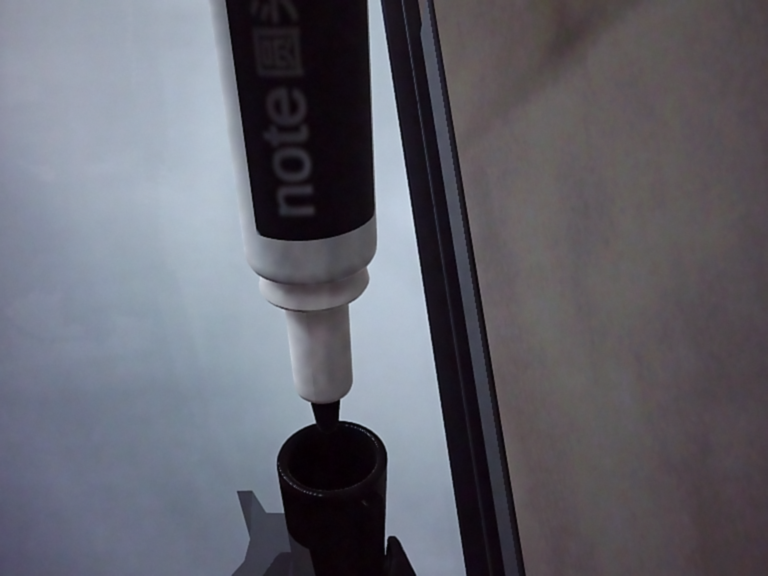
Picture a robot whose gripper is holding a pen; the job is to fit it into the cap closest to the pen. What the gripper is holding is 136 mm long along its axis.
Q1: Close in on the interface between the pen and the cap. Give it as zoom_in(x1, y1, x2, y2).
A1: zoom_in(160, 220, 460, 520)
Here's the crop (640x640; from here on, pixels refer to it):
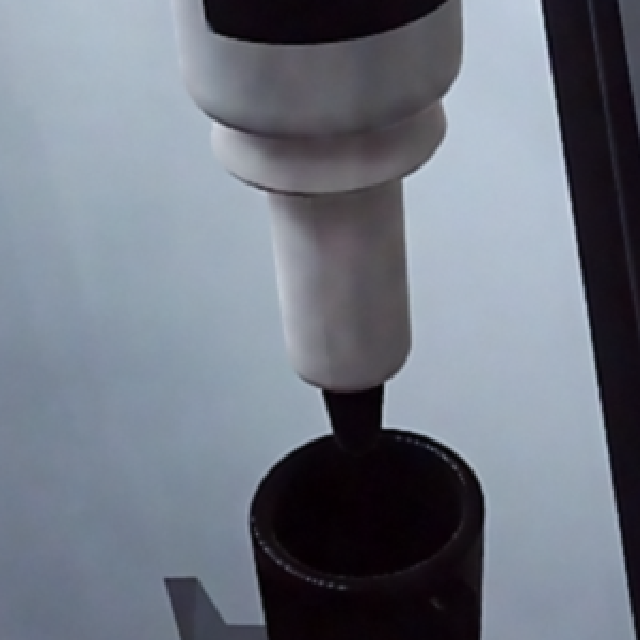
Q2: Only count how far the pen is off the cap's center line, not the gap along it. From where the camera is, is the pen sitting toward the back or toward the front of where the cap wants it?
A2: back
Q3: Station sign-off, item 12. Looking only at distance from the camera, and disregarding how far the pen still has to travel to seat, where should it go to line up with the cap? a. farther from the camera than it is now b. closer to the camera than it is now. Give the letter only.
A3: b
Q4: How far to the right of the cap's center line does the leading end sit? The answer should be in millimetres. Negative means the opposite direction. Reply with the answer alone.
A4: 0
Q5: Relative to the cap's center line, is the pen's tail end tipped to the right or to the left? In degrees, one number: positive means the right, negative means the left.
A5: -1
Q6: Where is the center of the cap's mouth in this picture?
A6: (367, 502)
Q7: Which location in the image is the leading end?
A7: (358, 451)
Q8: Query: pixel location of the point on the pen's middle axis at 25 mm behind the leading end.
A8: (326, 96)
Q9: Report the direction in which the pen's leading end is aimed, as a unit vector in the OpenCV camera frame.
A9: [0.03, 0.86, 0.51]
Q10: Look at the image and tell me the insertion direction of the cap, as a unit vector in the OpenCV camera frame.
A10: [0.01, 0.86, 0.51]
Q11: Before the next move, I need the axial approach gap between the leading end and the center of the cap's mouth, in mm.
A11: 2 mm
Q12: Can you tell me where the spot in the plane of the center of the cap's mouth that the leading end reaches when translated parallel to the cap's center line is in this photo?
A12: (360, 470)
